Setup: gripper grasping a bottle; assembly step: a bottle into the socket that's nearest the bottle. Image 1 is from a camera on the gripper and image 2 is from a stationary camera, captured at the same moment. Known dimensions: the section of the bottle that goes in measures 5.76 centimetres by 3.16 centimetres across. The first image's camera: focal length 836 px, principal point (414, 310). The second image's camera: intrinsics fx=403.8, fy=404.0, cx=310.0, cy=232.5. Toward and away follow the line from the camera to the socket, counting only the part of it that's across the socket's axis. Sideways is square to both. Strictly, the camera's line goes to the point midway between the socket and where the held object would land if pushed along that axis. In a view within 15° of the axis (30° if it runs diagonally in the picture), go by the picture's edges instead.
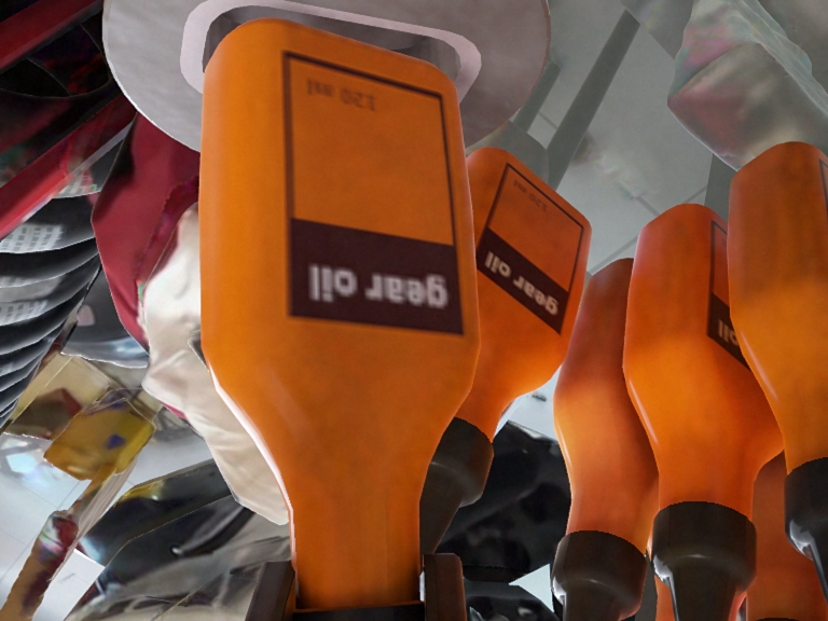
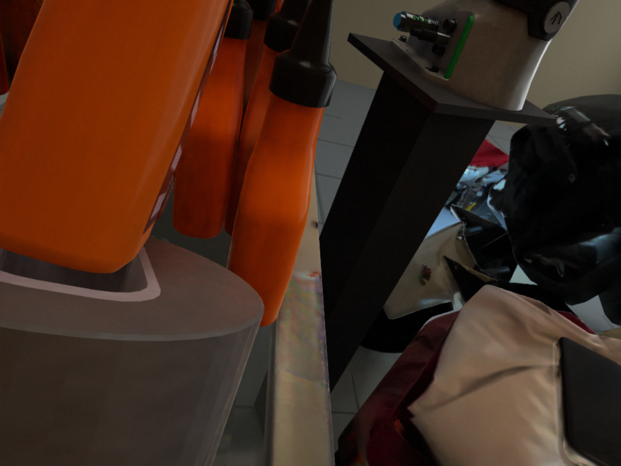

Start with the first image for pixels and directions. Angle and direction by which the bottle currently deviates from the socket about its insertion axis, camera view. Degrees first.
11.0° clockwise

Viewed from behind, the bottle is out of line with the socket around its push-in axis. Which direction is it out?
Clockwise

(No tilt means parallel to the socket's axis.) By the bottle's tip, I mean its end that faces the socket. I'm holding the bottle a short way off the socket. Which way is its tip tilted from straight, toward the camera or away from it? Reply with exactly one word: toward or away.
toward

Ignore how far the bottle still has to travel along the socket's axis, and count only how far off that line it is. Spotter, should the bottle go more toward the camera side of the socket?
No
